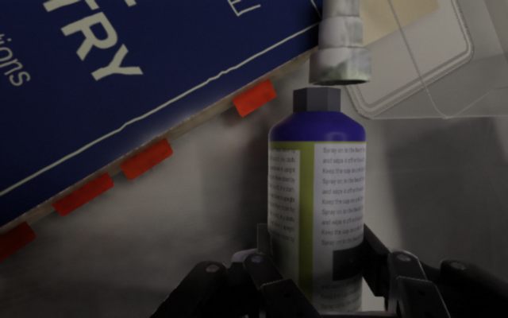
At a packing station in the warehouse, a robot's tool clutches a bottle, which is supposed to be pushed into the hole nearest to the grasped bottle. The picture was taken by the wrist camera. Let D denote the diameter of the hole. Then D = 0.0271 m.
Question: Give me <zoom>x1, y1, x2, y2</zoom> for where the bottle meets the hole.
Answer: <zoom>190, 10, 440, 260</zoom>
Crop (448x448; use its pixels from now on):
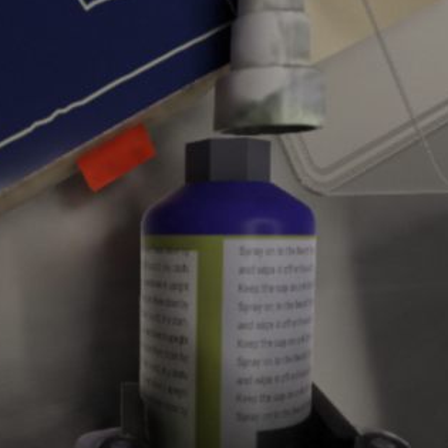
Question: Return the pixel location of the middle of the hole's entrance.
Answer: (267, 130)
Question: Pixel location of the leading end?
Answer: (226, 145)
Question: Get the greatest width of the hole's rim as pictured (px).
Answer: 97 px
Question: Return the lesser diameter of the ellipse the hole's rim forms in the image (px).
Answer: 8 px
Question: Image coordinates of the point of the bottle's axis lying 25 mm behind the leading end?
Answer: (225, 230)
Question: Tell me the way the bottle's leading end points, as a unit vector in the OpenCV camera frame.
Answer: [0.00, -1.00, -0.06]
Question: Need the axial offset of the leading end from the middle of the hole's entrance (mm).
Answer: 4 mm
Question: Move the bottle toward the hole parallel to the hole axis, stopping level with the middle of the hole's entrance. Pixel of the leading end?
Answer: (226, 131)
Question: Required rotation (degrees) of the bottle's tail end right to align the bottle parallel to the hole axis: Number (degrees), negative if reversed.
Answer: 0
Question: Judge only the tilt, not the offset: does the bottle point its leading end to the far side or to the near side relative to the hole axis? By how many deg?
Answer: far side, 6°
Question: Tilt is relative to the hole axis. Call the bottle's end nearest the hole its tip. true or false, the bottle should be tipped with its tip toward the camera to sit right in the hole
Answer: true
